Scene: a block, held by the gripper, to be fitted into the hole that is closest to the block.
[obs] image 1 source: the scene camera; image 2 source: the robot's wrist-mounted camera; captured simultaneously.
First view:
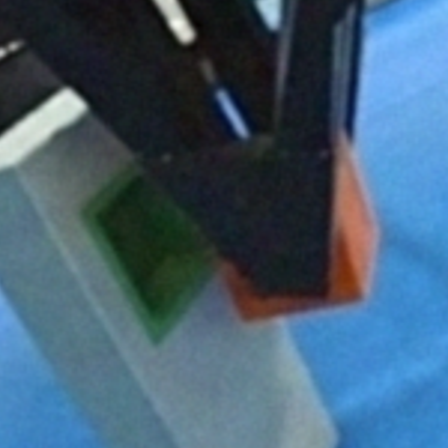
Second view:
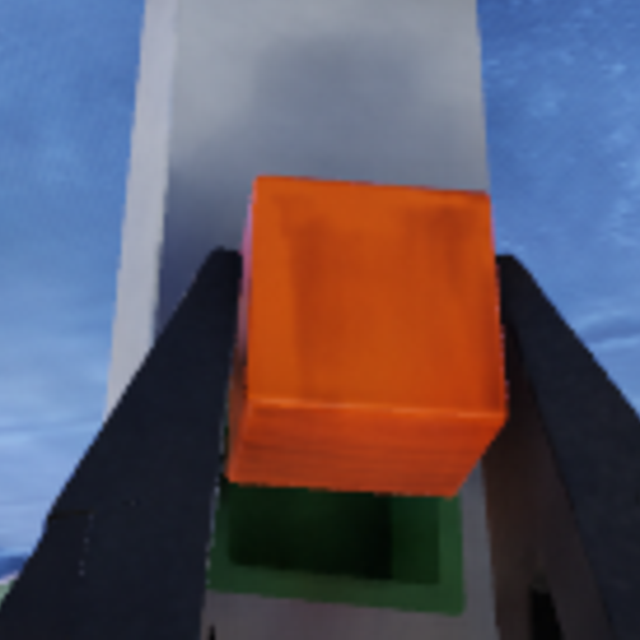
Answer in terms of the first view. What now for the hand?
Tilt the block's tail end 3 degrees down in the image and 13 degrees towards the camera, pivoting on its leading end. Shift the block 2 mm up in the image and 6 mm towards the camera. Then slide it straight in.

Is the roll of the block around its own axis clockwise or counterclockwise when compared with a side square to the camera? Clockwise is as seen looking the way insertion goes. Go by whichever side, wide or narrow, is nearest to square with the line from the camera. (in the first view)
counterclockwise
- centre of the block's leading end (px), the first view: [235, 236]
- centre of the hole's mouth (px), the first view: [160, 236]
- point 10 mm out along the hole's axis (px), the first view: [199, 229]
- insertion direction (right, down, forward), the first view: [-0.81, 0.10, 0.57]
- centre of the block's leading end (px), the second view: [341, 380]
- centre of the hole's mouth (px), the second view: [336, 460]
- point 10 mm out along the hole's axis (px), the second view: [367, 438]
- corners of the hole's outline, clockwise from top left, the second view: [237, 340], [432, 369], [441, 586], [227, 564]
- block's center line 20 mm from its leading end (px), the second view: [368, 308]
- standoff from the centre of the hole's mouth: 13 mm
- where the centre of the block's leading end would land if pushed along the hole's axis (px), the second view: [301, 413]
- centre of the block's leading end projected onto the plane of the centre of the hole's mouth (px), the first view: [182, 244]

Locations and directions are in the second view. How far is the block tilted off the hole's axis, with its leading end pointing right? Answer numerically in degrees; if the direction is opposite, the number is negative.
13

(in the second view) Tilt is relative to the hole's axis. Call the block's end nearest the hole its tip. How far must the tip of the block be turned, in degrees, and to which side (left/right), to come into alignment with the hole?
13 degrees, left
